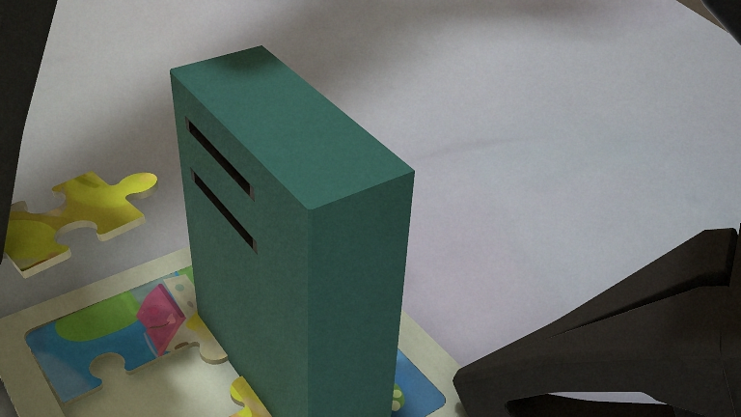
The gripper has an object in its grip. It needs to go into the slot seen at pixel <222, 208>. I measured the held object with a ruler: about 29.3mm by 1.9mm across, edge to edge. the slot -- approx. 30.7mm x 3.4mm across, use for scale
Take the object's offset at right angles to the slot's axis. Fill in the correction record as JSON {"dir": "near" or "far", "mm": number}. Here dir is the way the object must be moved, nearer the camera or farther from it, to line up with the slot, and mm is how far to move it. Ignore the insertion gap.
{"dir": "near", "mm": 14.9}
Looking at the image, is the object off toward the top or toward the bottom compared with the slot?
It's off toward the top of the image.
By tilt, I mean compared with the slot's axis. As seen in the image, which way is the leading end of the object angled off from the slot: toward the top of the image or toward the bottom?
top
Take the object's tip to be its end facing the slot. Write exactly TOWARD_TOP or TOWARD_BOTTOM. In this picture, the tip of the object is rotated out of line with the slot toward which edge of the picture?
TOWARD_TOP
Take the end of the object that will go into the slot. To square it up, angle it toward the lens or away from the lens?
Toward the lens
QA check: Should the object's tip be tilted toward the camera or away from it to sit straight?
The tip should be tilted 2° toward the camera.
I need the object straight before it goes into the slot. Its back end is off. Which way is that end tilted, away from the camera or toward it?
Toward the camera.
